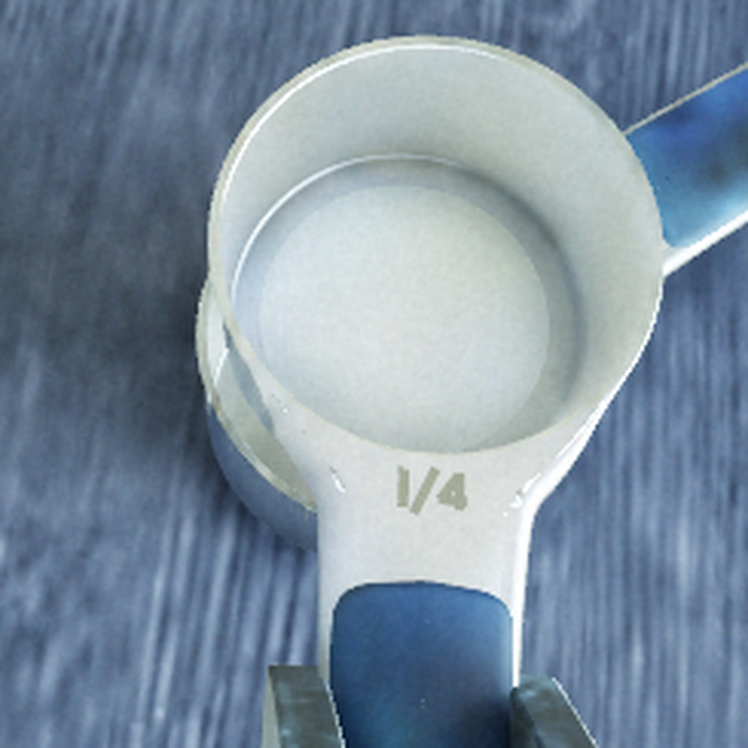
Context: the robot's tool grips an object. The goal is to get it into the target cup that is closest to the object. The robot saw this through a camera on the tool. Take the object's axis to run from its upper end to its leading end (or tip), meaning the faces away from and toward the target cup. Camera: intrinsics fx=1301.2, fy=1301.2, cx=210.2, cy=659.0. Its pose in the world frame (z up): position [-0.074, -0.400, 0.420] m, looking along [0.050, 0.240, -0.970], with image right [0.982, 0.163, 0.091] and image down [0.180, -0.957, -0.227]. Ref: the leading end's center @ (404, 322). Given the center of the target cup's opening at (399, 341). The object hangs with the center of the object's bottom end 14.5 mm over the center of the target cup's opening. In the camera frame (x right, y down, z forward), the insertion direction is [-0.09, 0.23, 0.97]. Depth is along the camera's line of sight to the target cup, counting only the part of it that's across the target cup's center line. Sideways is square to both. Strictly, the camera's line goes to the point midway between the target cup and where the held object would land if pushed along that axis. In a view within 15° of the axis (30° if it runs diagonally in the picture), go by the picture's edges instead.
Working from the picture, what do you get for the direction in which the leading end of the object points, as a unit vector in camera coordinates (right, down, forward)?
[-0.03, 0.16, 0.99]

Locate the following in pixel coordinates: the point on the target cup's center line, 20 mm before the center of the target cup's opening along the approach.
(430, 278)

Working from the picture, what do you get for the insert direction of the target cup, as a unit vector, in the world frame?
[0.00, 0.00, -1.00]

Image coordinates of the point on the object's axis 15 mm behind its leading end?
(423, 277)

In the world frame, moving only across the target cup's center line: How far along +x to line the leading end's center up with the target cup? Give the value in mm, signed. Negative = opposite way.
2.1

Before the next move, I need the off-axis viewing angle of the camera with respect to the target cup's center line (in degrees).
29.9°

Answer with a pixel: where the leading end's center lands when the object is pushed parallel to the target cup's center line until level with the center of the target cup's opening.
(382, 365)

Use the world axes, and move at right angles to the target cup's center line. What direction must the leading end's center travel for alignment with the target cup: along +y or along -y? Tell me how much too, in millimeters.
+y, 4.7 mm

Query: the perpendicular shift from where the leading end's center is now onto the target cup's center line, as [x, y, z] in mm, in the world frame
[2.1, 4.7, 0.0]

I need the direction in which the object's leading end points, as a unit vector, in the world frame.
[0.05, 0.08, -1.00]

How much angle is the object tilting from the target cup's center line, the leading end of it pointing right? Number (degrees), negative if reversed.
1.3

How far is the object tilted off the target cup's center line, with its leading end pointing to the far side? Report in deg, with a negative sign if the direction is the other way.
5.1

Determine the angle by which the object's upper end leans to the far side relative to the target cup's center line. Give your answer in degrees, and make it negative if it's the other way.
-5.1

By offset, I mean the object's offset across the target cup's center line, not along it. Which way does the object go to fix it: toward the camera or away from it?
Away from the camera, 5.1 mm.

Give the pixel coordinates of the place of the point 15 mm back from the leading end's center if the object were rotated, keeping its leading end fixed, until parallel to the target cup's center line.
(429, 270)
